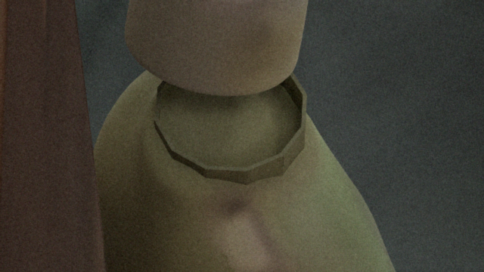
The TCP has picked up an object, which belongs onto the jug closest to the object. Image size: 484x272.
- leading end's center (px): x=210, y=46
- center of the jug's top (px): x=231, y=106
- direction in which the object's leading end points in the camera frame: [-0.16, 0.80, 0.58]
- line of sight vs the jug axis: 35 degrees
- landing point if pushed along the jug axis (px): x=211, y=72
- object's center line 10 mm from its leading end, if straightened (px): x=210, y=27
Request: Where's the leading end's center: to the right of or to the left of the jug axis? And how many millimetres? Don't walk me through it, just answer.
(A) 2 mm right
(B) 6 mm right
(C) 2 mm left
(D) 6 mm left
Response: D
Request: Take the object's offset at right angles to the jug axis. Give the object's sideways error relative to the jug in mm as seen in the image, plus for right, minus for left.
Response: -6 mm
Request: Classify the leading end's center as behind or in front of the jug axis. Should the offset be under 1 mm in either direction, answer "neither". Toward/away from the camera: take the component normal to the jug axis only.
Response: behind
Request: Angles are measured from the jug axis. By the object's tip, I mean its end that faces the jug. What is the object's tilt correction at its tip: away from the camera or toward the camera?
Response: The tip needs 20° away from the camera.
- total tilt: 22 degrees
